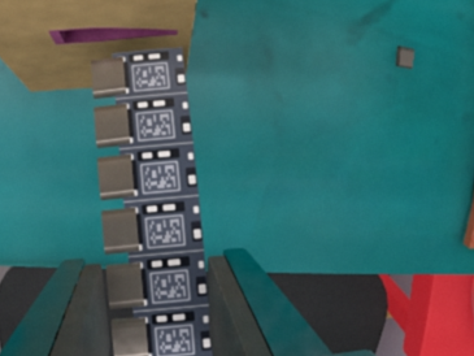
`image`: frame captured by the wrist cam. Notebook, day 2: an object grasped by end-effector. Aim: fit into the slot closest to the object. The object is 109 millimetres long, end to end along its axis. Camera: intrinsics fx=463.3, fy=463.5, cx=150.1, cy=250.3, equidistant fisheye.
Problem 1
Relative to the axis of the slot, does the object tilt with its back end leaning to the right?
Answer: Yes
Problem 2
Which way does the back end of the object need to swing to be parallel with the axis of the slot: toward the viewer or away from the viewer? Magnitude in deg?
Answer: Away, 3°
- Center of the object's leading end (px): [136, 51]
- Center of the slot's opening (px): [114, 33]
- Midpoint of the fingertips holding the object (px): [157, 301]
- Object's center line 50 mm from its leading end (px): [161, 286]
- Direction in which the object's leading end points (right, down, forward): [-0.10, -0.99, 0.03]
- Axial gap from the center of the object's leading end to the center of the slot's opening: 5 mm
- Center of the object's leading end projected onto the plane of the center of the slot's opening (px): [136, 32]
